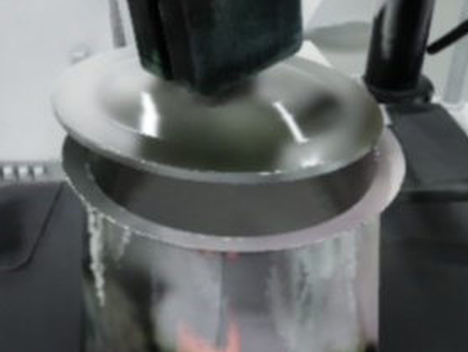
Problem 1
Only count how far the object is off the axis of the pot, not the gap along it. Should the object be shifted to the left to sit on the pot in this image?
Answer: No
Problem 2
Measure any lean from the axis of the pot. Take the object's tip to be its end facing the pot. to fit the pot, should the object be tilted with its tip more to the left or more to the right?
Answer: right
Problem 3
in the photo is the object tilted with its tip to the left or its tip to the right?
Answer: left
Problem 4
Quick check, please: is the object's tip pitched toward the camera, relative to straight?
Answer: Yes
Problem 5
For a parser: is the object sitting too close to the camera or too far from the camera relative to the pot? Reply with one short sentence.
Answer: It is too far from the camera.
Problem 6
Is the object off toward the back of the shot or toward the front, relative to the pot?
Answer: Toward the back
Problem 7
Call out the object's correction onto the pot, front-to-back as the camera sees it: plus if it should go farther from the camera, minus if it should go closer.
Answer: -7 mm
